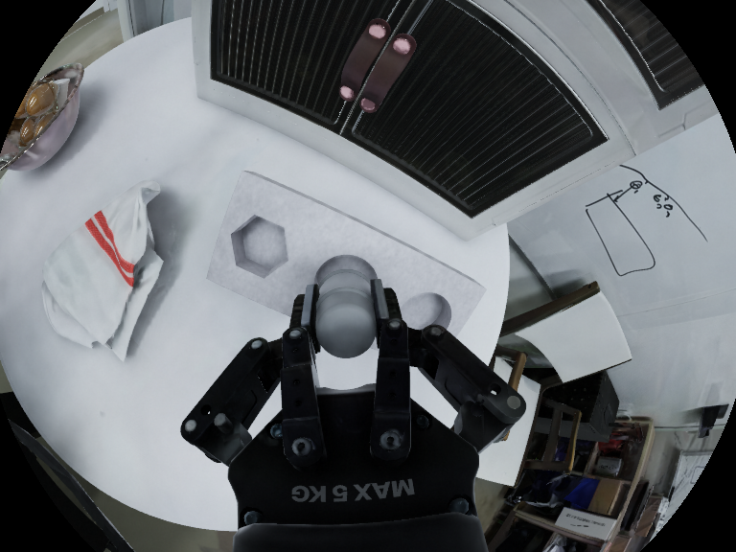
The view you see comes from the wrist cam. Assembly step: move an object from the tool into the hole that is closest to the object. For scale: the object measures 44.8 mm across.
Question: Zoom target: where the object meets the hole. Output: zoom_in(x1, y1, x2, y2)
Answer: zoom_in(270, 210, 460, 400)
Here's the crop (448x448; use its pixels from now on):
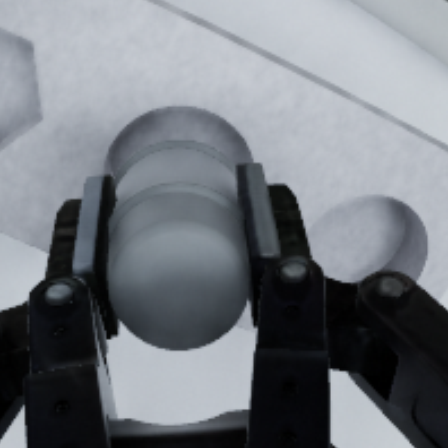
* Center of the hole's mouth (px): (179, 180)
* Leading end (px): (178, 210)
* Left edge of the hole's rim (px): (103, 184)
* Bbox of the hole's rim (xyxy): [103, 106, 255, 247]
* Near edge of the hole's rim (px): (175, 105)
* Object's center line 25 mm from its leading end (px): (179, 230)
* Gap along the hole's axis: 11 mm
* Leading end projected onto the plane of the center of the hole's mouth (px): (178, 196)
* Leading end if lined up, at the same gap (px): (180, 193)
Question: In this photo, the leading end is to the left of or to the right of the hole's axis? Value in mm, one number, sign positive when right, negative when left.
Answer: -1
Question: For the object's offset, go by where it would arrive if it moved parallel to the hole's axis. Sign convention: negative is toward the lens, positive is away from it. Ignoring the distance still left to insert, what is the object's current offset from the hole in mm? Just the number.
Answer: 6
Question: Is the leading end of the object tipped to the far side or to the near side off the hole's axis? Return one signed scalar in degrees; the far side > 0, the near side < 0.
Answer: 11
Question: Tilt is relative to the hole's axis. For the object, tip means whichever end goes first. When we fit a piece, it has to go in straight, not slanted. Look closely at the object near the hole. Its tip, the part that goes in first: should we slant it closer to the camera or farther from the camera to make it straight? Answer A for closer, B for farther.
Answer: A
